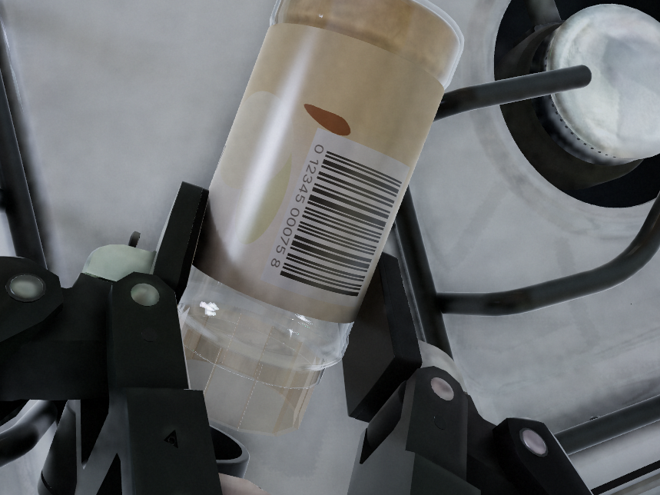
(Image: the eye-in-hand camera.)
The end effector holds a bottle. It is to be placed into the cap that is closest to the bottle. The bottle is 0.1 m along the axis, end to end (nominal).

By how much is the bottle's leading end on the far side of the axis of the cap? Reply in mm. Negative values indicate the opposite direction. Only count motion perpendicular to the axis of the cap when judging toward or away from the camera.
7.1
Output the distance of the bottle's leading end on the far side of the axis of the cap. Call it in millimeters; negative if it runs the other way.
7.1
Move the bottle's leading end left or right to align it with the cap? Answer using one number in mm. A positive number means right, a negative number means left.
-13.1
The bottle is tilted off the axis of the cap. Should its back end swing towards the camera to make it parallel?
no
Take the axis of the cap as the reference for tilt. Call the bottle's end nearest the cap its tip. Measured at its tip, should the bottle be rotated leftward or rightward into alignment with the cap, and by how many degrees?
Rightward, 3°
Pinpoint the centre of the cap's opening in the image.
[160, 425]
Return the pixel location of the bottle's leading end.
[228, 392]
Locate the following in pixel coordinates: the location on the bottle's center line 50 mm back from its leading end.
[300, 204]
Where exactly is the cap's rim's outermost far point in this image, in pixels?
[169, 410]
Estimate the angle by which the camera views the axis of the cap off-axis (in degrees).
78°
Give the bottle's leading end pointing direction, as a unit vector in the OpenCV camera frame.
[-0.35, 0.93, 0.05]
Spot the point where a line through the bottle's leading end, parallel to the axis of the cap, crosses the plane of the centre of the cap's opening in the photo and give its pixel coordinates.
[215, 436]
